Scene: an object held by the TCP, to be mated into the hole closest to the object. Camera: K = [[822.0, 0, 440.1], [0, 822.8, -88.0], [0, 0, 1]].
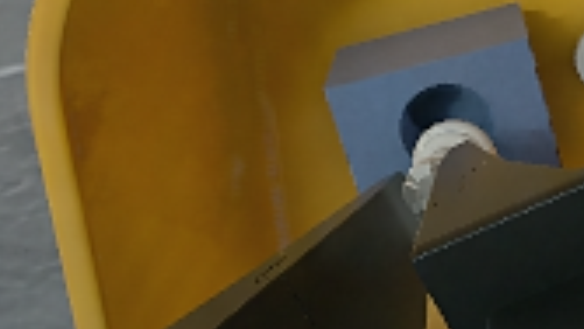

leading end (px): [456, 163]
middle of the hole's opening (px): [447, 128]
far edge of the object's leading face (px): [454, 207]
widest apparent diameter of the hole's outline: 96 px
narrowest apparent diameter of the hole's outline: 88 px
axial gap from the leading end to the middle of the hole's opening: 4.8 mm
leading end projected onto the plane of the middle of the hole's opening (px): [456, 152]
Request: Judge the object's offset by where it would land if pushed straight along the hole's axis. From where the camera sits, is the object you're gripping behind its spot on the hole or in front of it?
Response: Behind
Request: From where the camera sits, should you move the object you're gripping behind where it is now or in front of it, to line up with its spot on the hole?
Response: In front
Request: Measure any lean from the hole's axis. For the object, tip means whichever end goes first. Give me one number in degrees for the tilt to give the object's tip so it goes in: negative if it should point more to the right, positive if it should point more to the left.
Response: +10°
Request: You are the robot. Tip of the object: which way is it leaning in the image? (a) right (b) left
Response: a
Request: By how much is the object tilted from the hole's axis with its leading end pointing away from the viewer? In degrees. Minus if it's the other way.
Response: 19
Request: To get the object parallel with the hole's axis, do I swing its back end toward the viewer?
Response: no
